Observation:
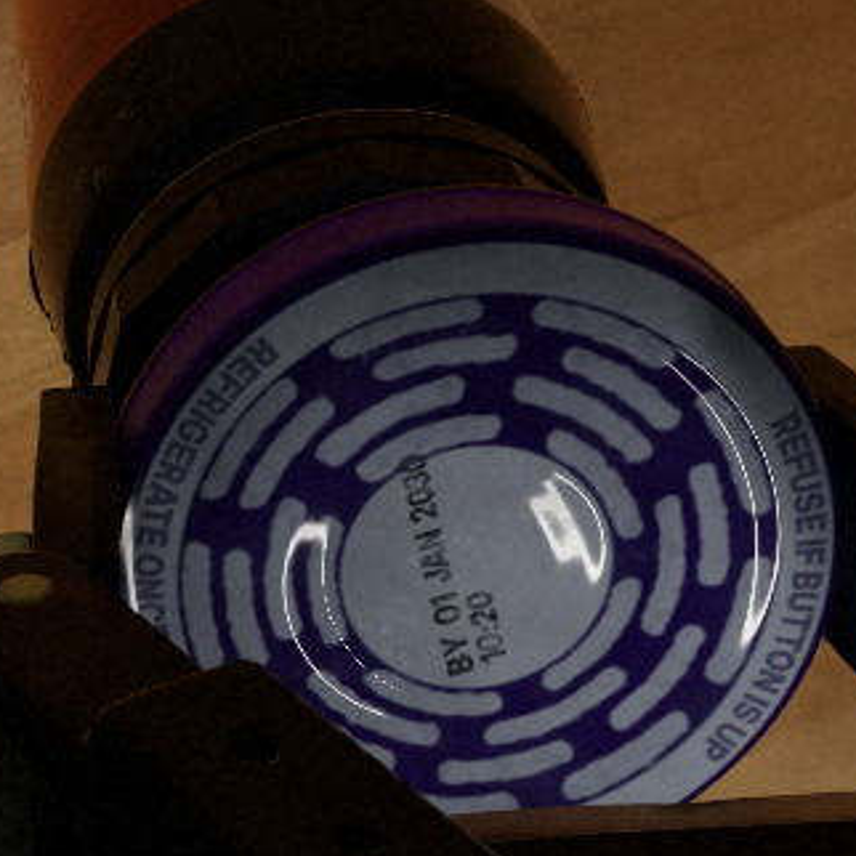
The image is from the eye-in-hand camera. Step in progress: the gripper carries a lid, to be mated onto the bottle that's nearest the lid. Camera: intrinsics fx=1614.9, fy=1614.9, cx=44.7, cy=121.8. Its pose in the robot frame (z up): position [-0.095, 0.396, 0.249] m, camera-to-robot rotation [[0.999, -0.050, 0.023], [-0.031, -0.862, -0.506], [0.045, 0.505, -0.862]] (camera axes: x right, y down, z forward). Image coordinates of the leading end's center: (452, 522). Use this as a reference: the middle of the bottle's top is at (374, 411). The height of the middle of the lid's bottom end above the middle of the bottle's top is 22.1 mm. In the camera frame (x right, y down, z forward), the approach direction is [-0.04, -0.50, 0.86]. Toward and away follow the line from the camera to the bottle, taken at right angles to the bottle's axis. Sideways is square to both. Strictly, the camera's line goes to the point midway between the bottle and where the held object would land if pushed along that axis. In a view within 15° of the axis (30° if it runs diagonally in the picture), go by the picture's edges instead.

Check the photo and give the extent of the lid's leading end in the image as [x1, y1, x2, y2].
[96, 183, 810, 822]
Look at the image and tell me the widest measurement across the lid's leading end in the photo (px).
722 px
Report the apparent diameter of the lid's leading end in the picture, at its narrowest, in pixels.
630 px
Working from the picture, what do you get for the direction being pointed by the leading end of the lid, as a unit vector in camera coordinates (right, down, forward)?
[-0.01, -0.27, 0.96]
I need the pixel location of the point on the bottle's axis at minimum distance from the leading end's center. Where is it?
(425, 564)
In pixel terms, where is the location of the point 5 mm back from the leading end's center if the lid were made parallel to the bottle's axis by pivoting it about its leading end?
(466, 561)
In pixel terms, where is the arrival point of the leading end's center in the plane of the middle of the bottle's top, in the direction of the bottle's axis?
(397, 371)
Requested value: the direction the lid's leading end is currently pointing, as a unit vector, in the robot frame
[0.02, -0.25, -0.97]
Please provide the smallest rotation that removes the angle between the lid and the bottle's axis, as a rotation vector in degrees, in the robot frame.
[15, 1, 0]
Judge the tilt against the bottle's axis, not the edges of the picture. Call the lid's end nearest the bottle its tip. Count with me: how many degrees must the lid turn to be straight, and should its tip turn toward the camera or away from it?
14 degrees, toward the camera.
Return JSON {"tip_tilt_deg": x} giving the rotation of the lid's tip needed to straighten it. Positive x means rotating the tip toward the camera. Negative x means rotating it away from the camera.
{"tip_tilt_deg": 14}
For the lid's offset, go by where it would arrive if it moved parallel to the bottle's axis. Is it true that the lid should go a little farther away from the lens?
Yes
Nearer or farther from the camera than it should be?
nearer
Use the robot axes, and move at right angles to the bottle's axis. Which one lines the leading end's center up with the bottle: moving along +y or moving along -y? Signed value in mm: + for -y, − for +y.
5
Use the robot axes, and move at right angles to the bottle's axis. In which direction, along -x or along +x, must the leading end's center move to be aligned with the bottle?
-x
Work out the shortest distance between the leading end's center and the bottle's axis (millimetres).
6 mm
